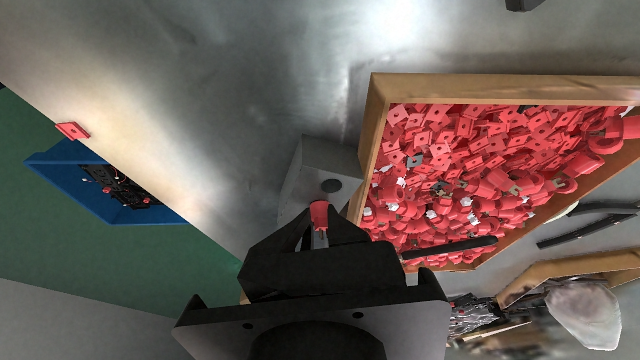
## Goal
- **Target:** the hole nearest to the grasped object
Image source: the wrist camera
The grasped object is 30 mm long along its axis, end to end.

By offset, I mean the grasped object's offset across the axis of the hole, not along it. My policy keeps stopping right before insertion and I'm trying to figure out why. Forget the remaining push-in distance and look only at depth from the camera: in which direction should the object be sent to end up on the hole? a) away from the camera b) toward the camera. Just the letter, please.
a
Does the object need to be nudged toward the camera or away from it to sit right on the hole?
Away from it
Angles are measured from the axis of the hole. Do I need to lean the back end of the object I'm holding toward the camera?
Yes.
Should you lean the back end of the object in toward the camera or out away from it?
toward
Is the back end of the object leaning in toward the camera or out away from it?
away
